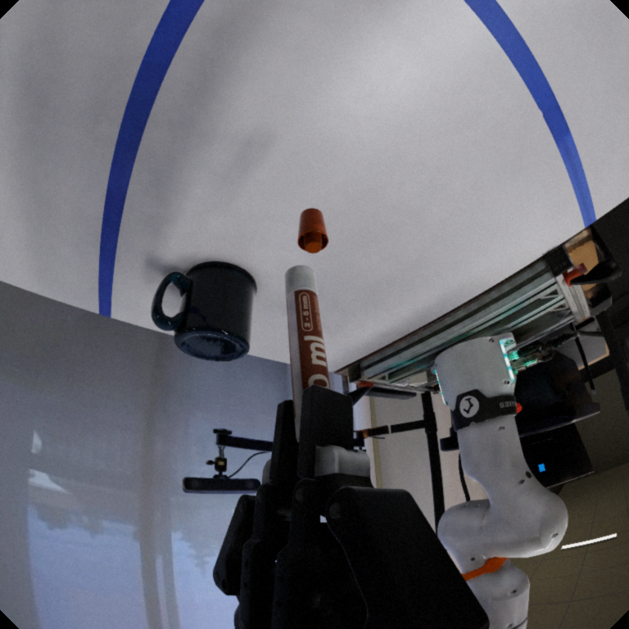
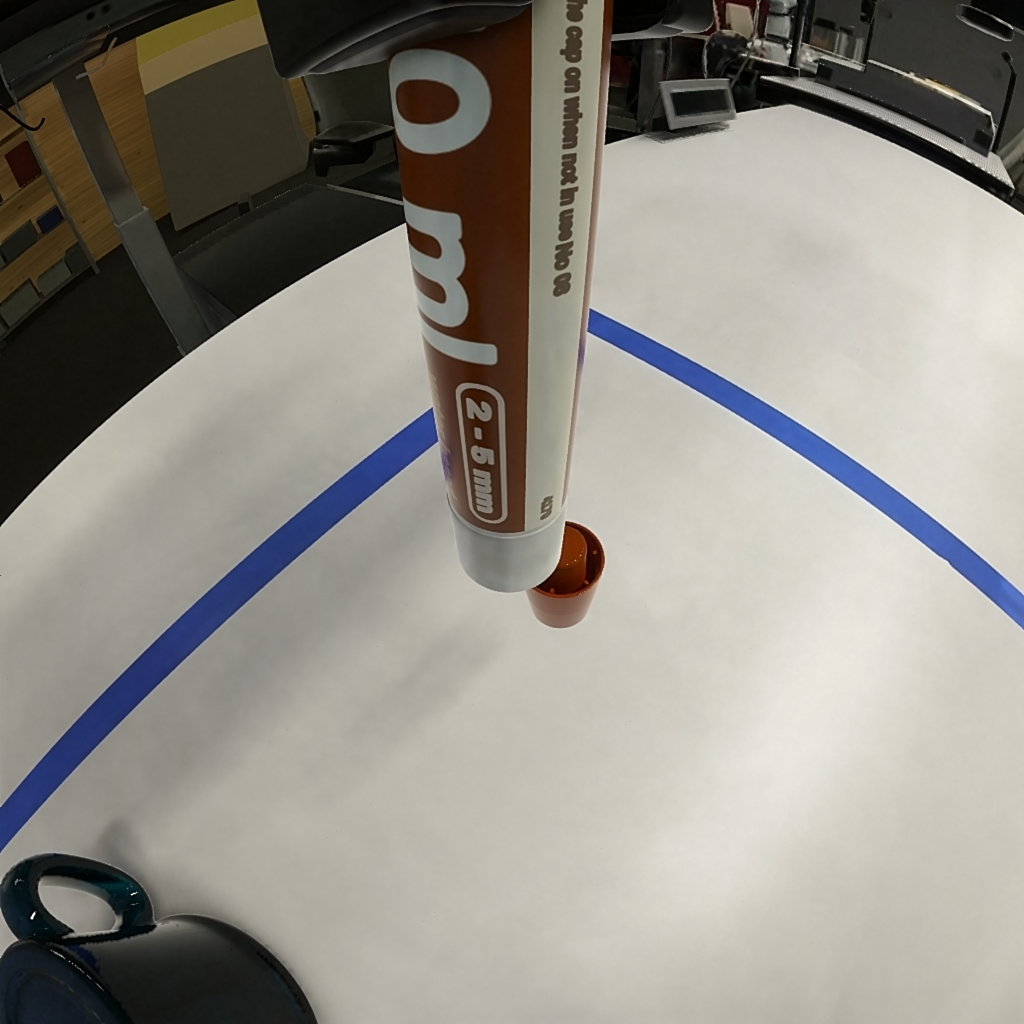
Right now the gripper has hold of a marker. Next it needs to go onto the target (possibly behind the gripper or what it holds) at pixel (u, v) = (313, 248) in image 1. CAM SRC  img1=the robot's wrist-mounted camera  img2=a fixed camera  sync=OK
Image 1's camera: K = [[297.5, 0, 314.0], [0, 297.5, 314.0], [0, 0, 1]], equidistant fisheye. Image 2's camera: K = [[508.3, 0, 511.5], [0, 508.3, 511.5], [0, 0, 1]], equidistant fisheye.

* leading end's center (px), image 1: (299, 275)
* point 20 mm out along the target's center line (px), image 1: (315, 275)
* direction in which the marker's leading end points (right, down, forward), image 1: [-0.10, -0.82, 0.56]
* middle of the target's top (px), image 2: (561, 545)
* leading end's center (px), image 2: (509, 547)
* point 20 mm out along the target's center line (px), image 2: (562, 485)
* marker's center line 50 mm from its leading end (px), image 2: (503, 270)
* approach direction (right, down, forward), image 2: [0.07, 0.55, 0.83]
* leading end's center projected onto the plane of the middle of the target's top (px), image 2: (514, 580)
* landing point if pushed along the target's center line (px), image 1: (299, 258)
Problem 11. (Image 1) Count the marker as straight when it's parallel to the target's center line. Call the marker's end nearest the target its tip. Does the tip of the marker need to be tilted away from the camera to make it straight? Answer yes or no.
no
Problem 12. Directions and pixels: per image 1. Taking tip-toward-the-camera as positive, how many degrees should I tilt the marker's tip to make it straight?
3 degrees
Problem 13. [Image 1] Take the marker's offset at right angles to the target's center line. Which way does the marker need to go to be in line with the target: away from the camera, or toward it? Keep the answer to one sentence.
It needs to go toward the camera.
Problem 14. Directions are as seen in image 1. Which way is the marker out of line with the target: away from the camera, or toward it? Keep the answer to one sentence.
It is out of line away from the camera.
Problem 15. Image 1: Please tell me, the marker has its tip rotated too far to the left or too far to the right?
Too far to the left.
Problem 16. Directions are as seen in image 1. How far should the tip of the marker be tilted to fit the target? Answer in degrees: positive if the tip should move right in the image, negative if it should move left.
+3°
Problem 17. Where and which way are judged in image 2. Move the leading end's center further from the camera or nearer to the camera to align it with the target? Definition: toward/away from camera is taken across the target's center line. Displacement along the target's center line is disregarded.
further
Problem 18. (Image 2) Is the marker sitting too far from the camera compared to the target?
No
